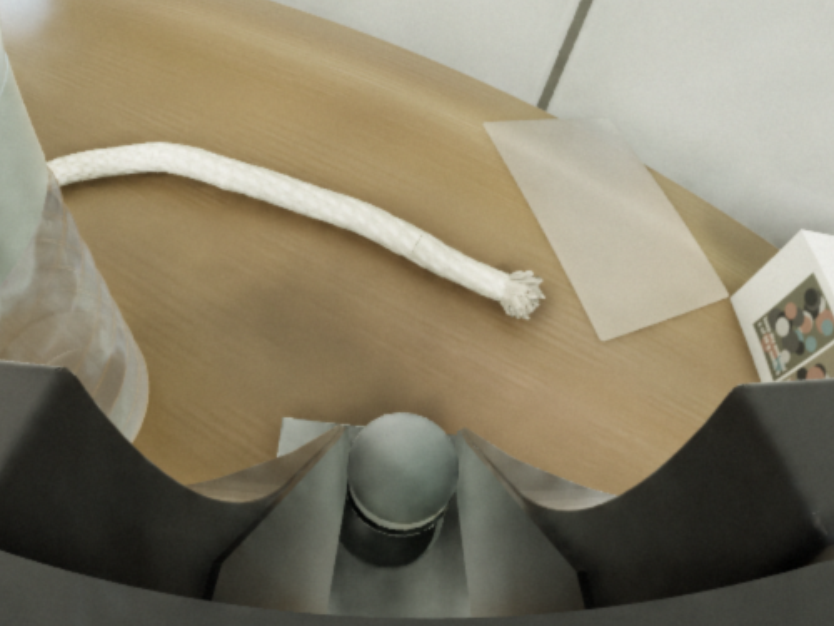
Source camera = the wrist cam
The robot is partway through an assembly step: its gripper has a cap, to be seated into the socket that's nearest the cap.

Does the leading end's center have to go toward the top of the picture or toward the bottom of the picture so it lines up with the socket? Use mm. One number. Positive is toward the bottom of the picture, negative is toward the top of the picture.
7.9
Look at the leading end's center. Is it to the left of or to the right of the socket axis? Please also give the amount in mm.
right, 2.7 mm
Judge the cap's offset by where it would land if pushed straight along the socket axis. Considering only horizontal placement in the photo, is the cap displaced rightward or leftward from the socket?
It's displaced rightward.
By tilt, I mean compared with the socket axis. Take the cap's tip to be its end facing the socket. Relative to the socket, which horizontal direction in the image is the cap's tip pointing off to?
Right
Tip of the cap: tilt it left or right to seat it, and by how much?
Left by 3°
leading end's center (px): [399, 480]
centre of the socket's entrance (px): [387, 510]
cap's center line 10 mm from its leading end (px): [403, 470]
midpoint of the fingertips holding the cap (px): [397, 439]
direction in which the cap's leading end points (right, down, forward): [-0.12, 0.57, 0.82]
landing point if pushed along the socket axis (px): [398, 482]
